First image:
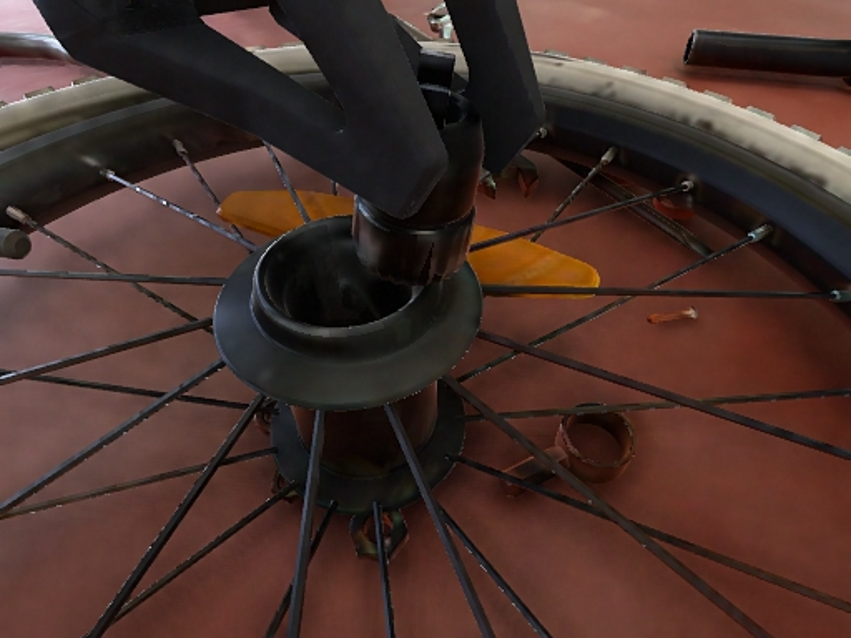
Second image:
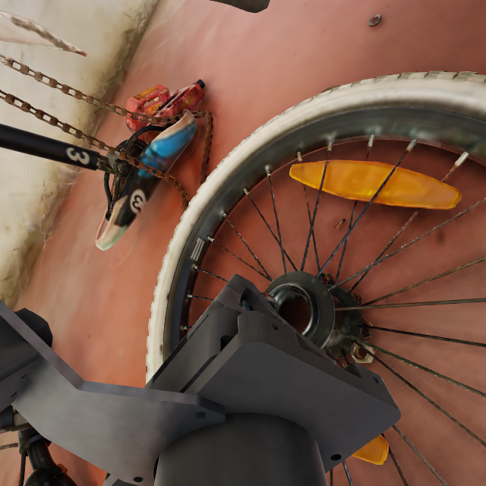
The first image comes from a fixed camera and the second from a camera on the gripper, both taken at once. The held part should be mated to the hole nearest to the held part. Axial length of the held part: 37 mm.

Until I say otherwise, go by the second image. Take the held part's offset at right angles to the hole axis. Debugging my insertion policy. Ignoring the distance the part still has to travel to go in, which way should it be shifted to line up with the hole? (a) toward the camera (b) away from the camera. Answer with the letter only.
a
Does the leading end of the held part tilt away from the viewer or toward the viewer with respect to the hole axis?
Toward
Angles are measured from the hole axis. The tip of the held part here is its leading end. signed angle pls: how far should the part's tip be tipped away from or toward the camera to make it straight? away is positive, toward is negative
+7°
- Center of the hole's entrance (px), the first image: (345, 265)
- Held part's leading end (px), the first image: (409, 252)
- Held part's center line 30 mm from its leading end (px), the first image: (428, 112)
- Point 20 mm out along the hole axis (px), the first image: (332, 182)
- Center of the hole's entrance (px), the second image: (285, 312)
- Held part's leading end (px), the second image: (266, 311)
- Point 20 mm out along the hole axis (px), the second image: (268, 308)
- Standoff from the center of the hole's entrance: 2.9 mm
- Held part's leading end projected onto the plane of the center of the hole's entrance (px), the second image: (269, 311)
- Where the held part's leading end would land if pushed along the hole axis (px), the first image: (409, 262)
